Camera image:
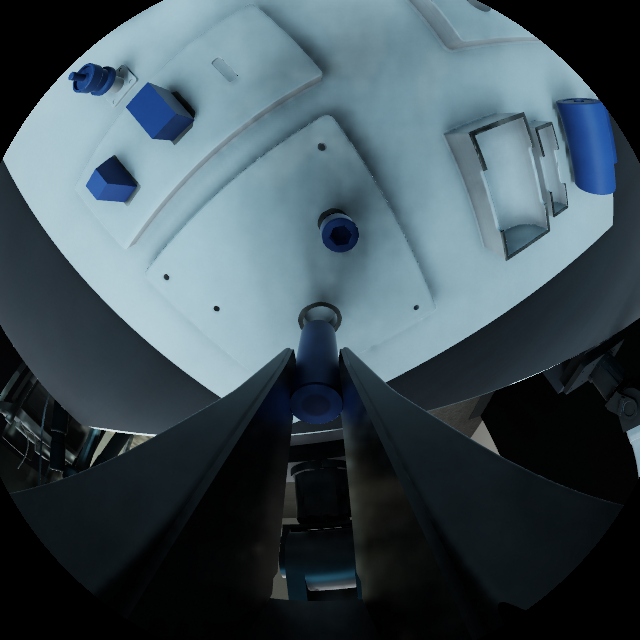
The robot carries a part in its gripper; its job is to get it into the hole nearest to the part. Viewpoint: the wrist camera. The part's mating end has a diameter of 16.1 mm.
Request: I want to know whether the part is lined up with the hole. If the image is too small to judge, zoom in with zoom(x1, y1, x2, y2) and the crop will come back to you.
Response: zoom(240, 220, 470, 450)
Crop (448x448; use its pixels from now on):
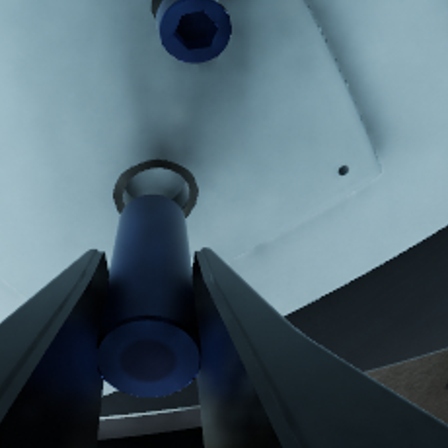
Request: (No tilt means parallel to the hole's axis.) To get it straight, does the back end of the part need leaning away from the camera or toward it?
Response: Away from the camera
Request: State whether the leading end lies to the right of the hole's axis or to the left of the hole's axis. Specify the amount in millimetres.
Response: 1.9 mm left
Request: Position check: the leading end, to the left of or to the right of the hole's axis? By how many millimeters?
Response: 1.9 mm left
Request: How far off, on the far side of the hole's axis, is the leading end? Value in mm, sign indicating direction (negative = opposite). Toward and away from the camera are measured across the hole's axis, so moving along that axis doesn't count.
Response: -0.4
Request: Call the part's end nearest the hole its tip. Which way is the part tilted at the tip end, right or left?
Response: Right
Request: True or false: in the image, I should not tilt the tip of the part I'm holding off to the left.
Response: False
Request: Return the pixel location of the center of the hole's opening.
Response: (156, 196)
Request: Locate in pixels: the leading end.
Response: (152, 225)
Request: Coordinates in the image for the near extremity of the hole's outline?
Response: (153, 168)
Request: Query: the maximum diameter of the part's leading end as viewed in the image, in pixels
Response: 68
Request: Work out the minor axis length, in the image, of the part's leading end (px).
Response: 61
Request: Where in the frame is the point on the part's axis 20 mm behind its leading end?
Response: (151, 265)
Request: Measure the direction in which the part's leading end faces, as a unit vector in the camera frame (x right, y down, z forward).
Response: [0.00, -0.34, 0.94]
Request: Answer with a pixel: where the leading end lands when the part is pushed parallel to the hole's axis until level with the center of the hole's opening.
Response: (149, 195)
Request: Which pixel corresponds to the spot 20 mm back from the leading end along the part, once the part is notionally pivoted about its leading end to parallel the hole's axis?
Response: (159, 286)
